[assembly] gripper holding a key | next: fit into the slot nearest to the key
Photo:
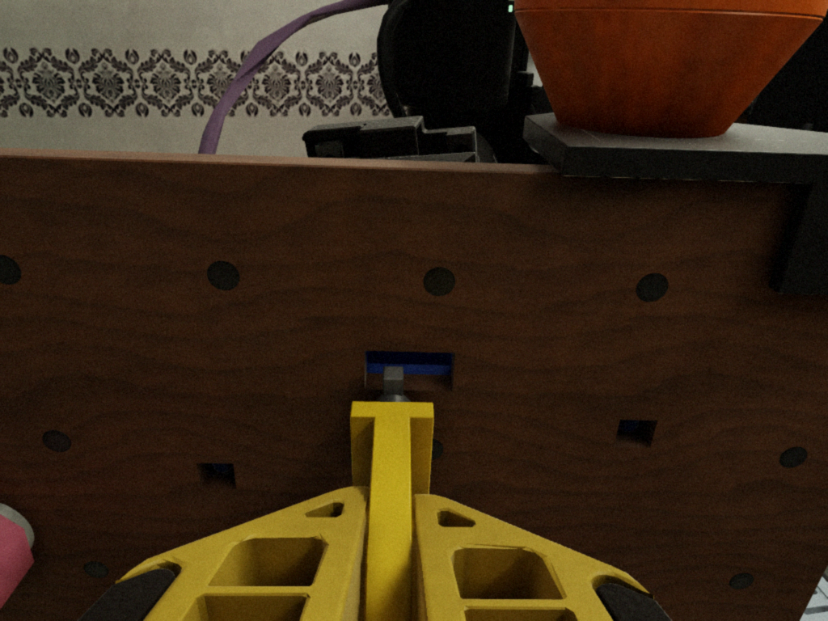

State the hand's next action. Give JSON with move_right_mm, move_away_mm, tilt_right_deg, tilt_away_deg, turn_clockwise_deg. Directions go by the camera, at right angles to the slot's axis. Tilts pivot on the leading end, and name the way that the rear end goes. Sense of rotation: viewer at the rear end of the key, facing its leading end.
{"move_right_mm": 3.2, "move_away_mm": -5.3, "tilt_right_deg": -1, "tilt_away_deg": -6, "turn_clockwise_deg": 0}
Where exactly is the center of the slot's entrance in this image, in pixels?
(409, 371)
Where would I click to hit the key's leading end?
(392, 396)
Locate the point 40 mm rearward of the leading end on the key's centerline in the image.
(389, 577)
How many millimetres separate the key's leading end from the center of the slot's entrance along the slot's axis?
1.5 mm
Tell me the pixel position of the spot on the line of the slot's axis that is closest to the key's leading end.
(409, 375)
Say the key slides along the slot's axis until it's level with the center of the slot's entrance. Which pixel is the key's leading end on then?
(393, 392)
